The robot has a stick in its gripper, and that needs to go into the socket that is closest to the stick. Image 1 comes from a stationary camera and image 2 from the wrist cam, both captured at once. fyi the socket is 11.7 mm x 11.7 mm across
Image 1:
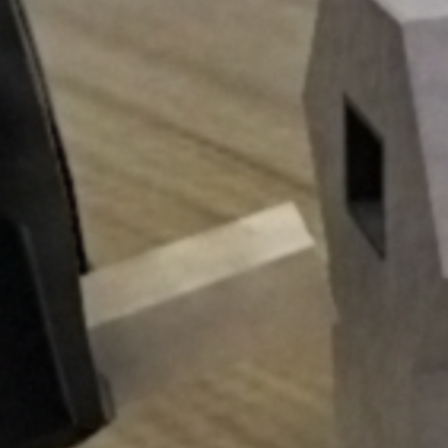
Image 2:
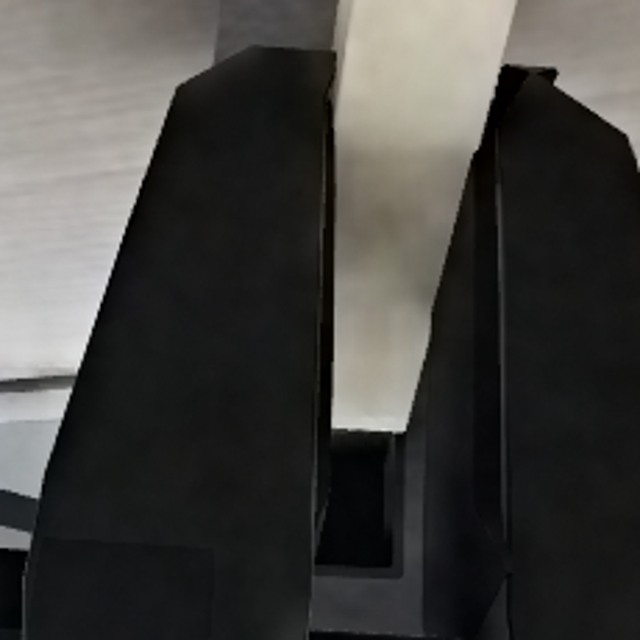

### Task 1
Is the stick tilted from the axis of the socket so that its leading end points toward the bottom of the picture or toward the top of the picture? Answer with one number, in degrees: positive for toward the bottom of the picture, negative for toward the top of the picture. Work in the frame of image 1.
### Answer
-11
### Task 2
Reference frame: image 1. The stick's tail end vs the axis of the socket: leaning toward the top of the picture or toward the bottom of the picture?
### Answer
down
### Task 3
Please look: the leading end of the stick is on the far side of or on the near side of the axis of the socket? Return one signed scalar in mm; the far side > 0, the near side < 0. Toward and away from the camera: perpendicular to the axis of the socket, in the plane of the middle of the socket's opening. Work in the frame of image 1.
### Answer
5.6
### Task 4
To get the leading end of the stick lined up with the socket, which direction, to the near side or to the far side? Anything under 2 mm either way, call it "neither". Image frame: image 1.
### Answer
near side
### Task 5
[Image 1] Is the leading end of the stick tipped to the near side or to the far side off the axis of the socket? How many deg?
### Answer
near side, 9°
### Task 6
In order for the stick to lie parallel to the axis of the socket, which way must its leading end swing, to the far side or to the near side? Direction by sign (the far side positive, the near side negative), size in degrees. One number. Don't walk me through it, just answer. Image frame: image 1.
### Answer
9
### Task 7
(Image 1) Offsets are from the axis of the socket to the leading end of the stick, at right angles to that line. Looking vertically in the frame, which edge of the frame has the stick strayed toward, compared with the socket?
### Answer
The bottom edge
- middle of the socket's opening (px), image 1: (364, 176)
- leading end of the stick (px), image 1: (316, 261)
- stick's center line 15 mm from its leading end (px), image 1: (174, 313)
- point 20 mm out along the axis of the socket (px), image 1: (161, 204)
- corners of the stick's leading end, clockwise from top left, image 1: (292, 199), (315, 242), (341, 324), (317, 277)
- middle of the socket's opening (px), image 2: (328, 496)
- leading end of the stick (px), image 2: (349, 376)
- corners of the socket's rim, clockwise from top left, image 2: (265, 426), (394, 431), (393, 567), (259, 562)
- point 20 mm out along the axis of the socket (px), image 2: (335, 455)
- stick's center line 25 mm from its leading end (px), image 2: (377, 230)
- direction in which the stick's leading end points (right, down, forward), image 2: [-0.07, 0.64, 0.77]
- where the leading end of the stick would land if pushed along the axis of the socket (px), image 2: (347, 388)
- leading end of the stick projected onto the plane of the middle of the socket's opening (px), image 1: (360, 253)
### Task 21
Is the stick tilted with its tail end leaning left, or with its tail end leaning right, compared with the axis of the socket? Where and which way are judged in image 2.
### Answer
right
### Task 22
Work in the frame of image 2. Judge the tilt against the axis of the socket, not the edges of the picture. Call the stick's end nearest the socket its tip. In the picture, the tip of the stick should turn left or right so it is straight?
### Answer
right
